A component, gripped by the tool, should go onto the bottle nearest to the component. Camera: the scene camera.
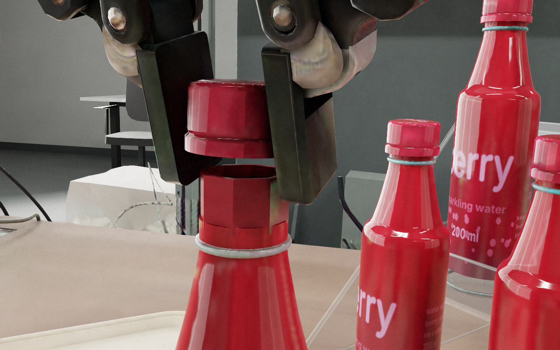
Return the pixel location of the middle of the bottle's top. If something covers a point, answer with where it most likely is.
(244, 171)

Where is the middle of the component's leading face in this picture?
(241, 150)

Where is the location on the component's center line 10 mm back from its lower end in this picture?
(242, 111)

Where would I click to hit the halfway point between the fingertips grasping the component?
(248, 173)

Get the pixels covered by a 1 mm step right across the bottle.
3.8

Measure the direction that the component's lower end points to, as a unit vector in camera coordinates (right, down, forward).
[-0.04, 0.98, 0.17]

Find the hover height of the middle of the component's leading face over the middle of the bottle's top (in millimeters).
5.8 mm

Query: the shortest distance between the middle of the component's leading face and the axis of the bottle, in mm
1.8 mm
